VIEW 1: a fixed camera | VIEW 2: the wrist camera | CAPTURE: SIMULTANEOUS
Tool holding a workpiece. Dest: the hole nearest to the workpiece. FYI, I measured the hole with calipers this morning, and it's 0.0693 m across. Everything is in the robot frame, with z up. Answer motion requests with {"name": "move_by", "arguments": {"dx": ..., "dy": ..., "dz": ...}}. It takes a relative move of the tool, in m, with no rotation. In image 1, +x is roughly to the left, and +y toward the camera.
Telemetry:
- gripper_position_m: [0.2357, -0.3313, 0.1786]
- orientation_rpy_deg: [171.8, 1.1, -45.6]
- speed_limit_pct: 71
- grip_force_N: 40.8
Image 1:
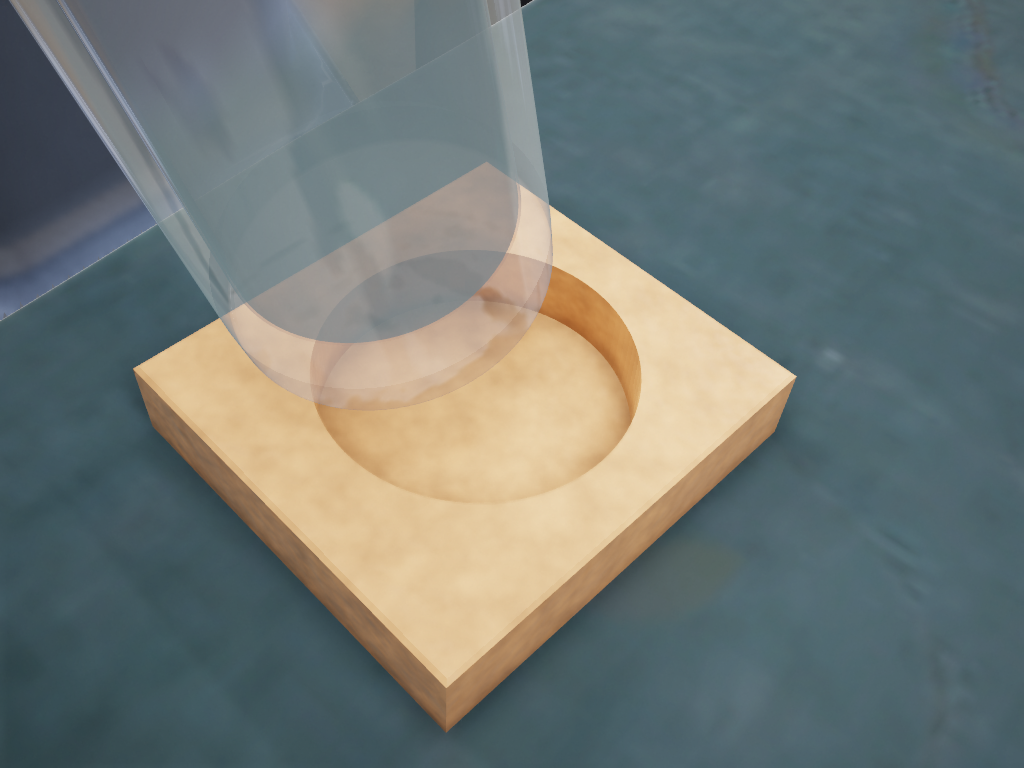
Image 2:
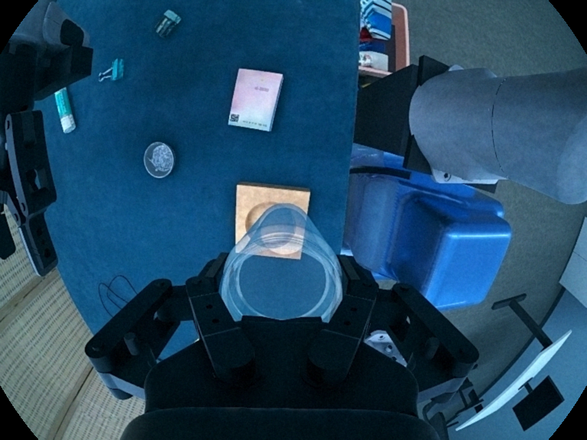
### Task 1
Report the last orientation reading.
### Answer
[171.8, 1.1, -45.6]

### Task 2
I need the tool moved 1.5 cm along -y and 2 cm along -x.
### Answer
{"name": "move_by", "arguments": {"dx": -0.0200, "dy": -0.0150, "dz": 0.0000}}
